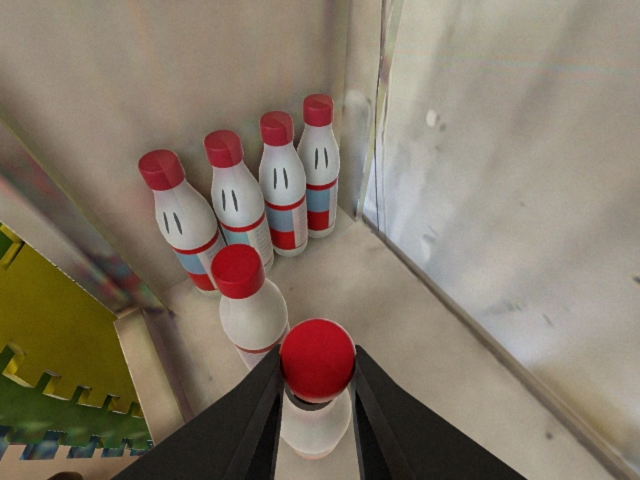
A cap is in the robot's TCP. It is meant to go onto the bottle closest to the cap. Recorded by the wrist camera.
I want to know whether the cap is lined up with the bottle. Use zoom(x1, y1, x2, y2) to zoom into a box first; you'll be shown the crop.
zoom(250, 290, 400, 440)
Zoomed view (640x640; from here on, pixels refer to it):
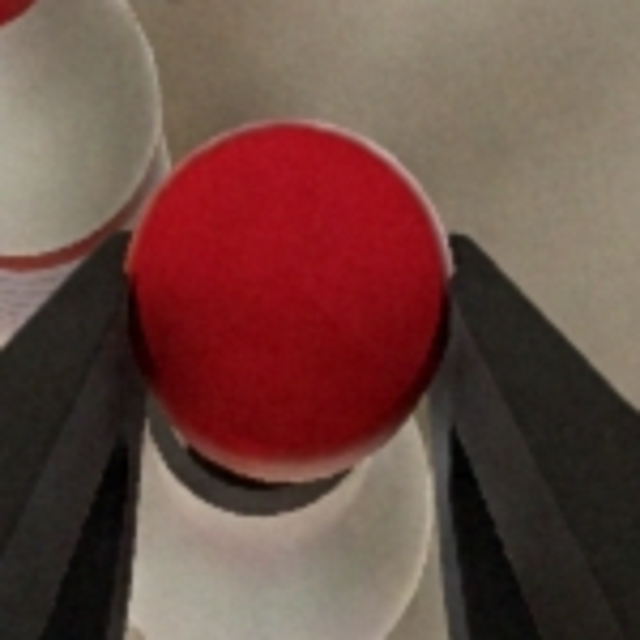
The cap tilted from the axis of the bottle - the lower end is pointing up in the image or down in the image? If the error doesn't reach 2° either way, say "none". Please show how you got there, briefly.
Lower end at (288, 310)
10 mm back along its center line: (289, 288)
If it were straight, that would be at (288, 272)
The difference has a component of 16.2 px down in the image
At about 13.42 px/mm, that's 16.2 / 13.42 = 1.2 mm
Its top leans asin(1.2 / 10) = 7° that way, so its lower end points up in the image
Answer: Up
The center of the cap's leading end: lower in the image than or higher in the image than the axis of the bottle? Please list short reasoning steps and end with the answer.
Lower end at (288, 310), bottle at (261, 383)
Gap along the axis ≈ 14.1 mm
Pushed straight on, it lands at (287, 355)
Its miss has a component of 28.4 px up in the image
Scale that way ≈ 11.76 px/mm
Offset = 28.4 / 11.76 = 2.4 mm
Answer: Higher
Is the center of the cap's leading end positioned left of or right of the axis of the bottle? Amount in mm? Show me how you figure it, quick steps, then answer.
Lower end at (288, 310), bottle at (261, 383)
Gap along the axis ≈ 14.1 mm
Pushed straight on, it lands at (287, 355)
Its miss has a component of 25.4 px right
Scale that way ≈ 11.07 px/mm
Offset = 25.4 / 11.07 = 2.3 mm
Answer: Right, 2.3 mm
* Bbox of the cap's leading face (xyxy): [136, 157, 440, 481]
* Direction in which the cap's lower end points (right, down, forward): [-0.01, 0.51, 0.86]
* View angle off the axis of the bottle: 13°
